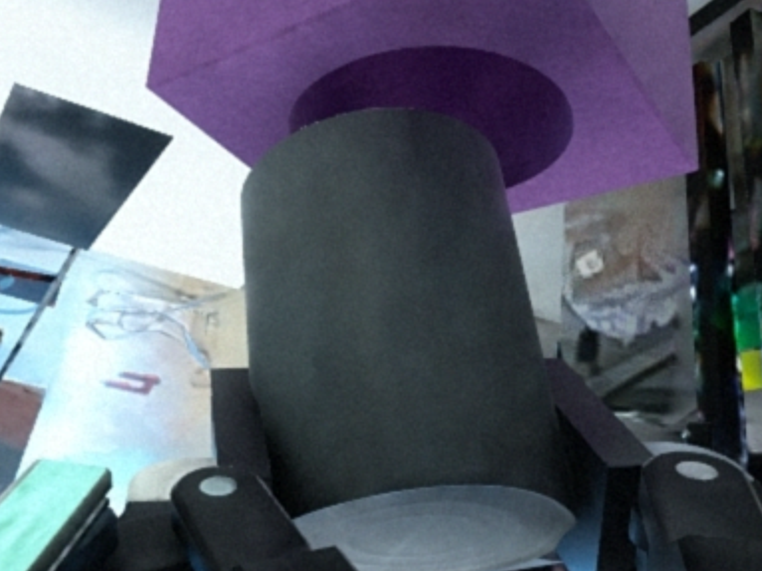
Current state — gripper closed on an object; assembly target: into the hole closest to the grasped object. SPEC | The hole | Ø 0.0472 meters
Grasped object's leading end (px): (367, 190)
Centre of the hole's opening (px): (426, 133)
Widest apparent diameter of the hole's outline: 285 px
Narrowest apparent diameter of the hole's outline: 155 px
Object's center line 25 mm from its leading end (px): (385, 315)
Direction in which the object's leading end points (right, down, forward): [-0.02, -0.87, 0.50]
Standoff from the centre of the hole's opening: 11.5 mm
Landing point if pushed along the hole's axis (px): (371, 133)
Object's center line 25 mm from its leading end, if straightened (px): (358, 323)
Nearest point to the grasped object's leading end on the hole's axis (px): (423, 190)
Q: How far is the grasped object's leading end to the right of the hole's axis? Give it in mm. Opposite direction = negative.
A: -9.5
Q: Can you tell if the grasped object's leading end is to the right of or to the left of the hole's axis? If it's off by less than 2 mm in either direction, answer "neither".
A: Left
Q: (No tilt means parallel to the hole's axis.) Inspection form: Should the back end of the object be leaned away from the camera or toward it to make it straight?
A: The back end should be leaned 6° away from the camera.
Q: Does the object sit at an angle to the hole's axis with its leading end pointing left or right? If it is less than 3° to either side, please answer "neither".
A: Left
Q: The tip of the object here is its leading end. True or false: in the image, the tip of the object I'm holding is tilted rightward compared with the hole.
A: False
